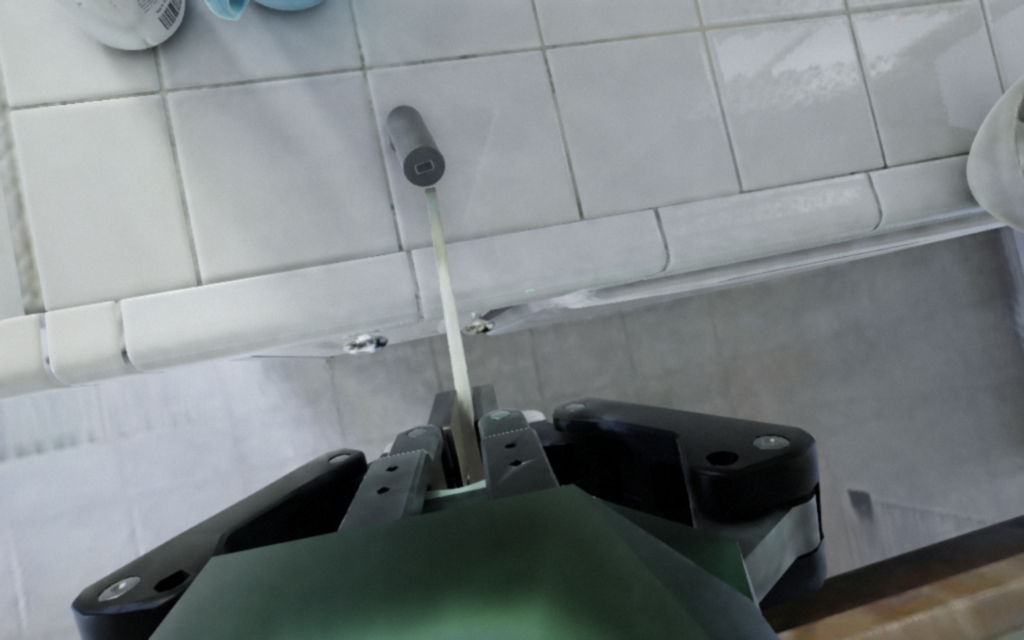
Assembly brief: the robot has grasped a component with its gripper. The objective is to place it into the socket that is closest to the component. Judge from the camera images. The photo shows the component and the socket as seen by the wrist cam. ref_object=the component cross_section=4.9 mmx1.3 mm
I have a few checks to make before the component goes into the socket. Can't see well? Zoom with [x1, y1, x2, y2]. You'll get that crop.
[390, 130, 490, 230]
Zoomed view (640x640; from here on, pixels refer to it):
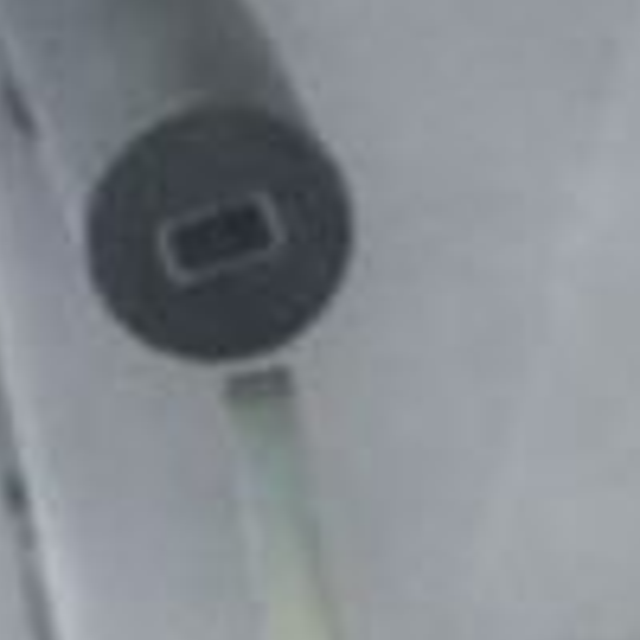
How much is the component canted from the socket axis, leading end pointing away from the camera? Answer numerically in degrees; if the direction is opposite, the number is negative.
-6
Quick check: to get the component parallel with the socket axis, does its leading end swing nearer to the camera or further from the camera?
further
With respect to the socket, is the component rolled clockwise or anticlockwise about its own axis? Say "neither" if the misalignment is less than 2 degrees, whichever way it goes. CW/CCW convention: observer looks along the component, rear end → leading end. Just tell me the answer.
clockwise
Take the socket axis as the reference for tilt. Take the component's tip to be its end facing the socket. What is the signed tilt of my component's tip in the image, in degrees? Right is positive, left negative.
8°
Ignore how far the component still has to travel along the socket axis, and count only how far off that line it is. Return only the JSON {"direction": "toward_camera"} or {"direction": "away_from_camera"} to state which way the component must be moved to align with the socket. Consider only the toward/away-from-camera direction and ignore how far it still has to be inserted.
{"direction": "toward_camera"}
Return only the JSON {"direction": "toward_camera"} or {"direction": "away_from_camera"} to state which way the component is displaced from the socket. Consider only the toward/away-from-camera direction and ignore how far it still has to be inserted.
{"direction": "away_from_camera"}
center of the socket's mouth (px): [221, 238]
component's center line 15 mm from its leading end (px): [276, 495]
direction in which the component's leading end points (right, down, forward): [-0.19, -0.72, 0.66]
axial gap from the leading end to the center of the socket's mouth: 0.45 cm
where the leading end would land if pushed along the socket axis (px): [246, 352]
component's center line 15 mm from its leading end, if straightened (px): [296, 467]
